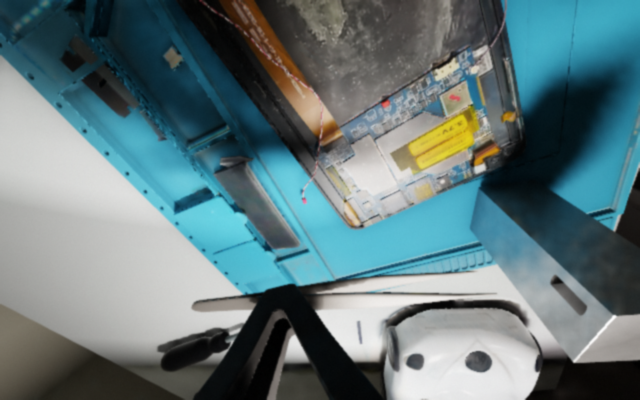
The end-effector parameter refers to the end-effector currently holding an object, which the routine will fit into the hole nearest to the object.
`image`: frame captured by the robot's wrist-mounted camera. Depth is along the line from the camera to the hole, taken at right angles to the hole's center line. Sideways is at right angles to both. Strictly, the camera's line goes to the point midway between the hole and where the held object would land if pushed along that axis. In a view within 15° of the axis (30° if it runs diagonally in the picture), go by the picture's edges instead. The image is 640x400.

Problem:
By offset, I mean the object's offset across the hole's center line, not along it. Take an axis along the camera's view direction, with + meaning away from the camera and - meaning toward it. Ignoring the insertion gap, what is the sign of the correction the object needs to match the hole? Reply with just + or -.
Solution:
+

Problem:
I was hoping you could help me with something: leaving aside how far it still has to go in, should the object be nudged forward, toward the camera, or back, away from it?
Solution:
back

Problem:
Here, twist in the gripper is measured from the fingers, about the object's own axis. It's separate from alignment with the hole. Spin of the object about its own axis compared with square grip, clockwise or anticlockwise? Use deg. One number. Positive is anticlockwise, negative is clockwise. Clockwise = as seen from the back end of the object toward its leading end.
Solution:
5.8

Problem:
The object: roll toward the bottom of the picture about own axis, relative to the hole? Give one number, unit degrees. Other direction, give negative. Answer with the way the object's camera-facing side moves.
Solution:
-9.0

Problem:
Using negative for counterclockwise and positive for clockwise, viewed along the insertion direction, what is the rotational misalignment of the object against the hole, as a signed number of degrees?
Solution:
-9.0°

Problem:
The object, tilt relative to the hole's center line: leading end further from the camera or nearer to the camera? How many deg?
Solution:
Further, 1.7 degrees

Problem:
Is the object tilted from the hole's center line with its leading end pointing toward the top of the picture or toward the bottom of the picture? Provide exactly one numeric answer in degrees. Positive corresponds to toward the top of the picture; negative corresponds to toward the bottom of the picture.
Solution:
0.0
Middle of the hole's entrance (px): (567, 294)
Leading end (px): (487, 281)
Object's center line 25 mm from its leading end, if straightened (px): (426, 287)
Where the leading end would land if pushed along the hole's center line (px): (570, 274)
